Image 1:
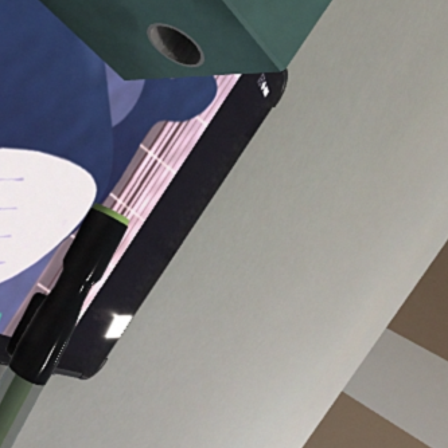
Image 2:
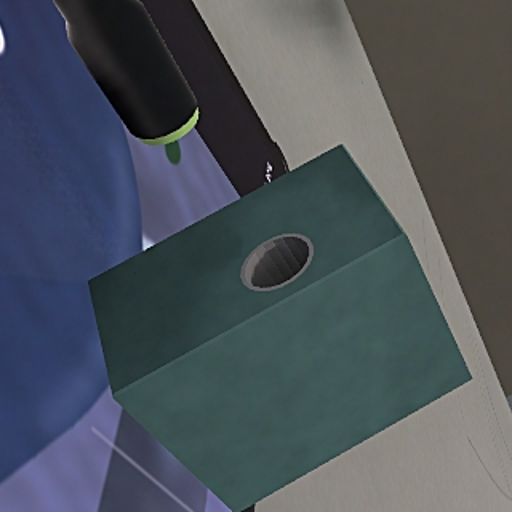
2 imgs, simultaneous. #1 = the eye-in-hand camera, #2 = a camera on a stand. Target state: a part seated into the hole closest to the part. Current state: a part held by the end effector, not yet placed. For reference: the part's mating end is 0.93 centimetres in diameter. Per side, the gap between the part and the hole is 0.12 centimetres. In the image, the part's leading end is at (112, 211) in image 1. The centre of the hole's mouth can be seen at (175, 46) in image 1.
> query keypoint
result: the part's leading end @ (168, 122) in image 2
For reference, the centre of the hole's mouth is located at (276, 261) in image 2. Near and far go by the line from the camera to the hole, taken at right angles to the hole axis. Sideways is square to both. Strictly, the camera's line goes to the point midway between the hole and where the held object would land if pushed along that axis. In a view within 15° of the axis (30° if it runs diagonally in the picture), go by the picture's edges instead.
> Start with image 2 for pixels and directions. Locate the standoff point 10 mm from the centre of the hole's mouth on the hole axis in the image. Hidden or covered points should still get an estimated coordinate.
(248, 217)

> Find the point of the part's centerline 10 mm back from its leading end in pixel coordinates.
(126, 55)

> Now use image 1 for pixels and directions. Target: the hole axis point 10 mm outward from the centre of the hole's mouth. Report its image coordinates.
(147, 87)

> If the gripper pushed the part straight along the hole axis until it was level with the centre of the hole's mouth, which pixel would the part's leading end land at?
(201, 78)

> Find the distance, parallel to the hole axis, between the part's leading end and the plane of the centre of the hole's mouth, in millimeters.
34.6 mm

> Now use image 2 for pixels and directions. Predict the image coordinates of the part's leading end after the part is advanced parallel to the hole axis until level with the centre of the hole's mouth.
(287, 301)

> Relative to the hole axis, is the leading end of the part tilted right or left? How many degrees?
2° left

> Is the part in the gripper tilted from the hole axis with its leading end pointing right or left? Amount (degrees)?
2° left

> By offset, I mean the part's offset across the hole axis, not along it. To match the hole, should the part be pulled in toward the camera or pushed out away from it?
Pushed out

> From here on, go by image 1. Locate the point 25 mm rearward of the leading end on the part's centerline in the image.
(59, 312)

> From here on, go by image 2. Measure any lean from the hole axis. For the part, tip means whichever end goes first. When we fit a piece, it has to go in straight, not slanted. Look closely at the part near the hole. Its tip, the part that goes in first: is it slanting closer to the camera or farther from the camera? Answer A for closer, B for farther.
B

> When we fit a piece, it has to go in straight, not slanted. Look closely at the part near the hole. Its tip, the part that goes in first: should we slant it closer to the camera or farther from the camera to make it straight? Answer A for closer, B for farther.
A

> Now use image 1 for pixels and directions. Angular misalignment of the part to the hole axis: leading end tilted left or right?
Left
